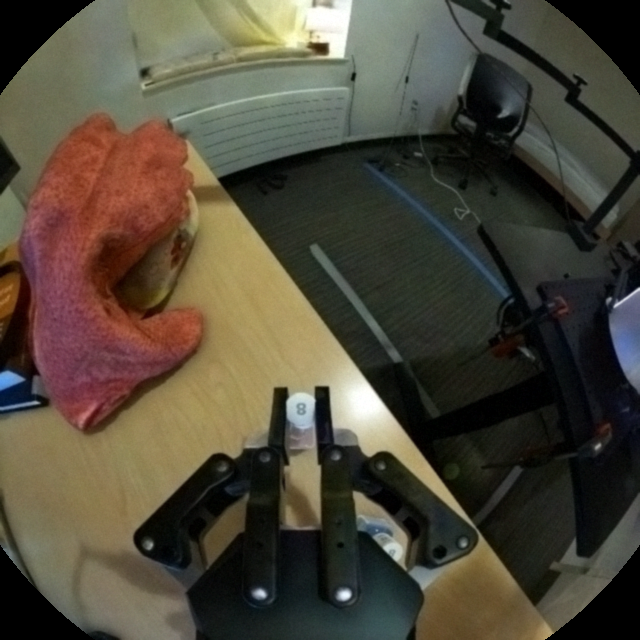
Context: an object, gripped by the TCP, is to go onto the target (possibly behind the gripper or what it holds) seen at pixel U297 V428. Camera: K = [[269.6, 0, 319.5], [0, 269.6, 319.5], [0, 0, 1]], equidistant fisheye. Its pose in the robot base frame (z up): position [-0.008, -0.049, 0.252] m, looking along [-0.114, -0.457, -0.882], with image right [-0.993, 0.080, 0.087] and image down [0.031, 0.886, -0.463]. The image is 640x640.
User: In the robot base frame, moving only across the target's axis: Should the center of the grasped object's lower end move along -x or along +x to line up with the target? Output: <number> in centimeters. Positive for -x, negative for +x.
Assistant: -0.4

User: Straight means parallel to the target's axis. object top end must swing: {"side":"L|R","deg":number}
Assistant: {"side":"R","deg":3.6}

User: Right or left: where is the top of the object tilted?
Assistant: left

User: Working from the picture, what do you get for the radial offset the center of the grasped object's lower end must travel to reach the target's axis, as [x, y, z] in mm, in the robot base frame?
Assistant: [3.8, 6.7, 0.0]

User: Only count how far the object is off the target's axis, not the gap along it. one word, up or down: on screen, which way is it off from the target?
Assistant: up
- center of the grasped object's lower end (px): (303, 414)
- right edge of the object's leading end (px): (318, 414)
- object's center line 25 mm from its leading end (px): (301, 409)
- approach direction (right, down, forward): [-0.09, 0.46, 0.88]
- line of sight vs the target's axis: 4.5°
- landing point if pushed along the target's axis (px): (302, 418)
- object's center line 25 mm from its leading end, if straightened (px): (304, 407)
